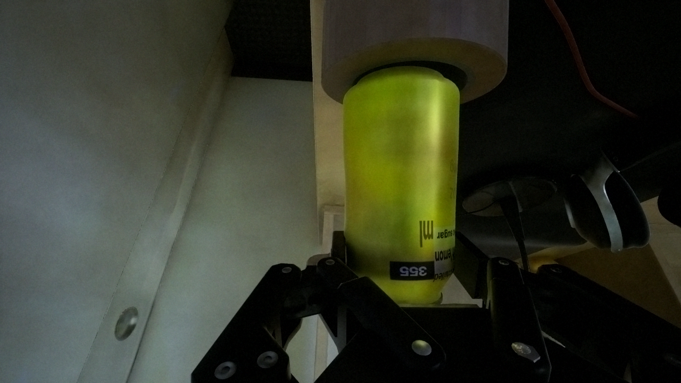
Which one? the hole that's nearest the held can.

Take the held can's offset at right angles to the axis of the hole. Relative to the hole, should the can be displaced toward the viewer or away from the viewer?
Away from the viewer

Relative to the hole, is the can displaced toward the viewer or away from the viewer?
Toward the viewer

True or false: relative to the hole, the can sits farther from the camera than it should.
False

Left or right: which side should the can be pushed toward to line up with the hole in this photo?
right
